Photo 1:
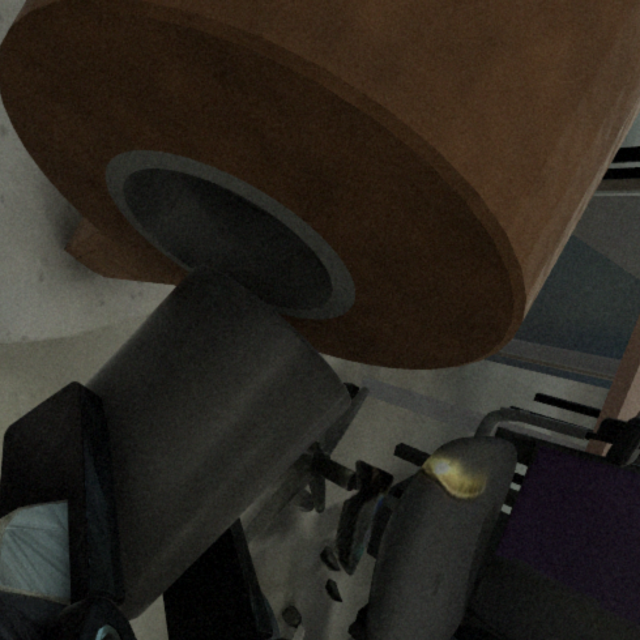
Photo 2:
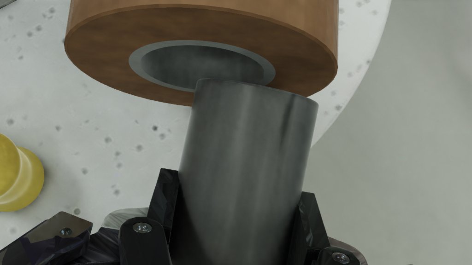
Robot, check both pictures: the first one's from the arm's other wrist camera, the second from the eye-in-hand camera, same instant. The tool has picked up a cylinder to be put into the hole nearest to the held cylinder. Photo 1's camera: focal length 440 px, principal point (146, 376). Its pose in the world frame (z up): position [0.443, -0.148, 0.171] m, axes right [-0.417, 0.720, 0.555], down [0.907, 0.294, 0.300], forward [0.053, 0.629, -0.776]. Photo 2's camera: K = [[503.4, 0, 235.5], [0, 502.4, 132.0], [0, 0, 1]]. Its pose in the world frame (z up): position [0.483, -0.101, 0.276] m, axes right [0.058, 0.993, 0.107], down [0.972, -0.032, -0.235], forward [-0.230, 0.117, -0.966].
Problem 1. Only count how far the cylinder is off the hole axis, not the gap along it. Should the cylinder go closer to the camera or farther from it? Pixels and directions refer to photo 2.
Farther
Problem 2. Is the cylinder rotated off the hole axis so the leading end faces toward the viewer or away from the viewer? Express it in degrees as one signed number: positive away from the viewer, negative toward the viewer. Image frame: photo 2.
-13
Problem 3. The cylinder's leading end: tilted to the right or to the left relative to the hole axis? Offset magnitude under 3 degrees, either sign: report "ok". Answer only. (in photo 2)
Right
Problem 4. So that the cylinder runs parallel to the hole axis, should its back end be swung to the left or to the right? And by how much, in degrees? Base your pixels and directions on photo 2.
Right, 8 degrees
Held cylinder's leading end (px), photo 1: (269, 335)
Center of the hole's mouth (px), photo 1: (222, 248)
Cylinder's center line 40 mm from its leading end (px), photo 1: (142, 466)
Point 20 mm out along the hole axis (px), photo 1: (170, 337)
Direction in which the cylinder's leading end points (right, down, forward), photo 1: [0.69, -0.72, -0.08]
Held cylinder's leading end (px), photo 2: (257, 92)
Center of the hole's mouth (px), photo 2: (202, 70)
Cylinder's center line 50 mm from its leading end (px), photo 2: (229, 232)
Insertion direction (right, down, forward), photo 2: [0.06, -0.97, 0.24]
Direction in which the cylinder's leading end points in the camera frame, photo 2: [0.20, -0.98, 0.03]
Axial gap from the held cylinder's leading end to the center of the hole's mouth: 8 mm
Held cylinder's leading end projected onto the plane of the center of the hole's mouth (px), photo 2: (259, 71)
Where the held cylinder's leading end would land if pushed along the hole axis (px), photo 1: (286, 304)
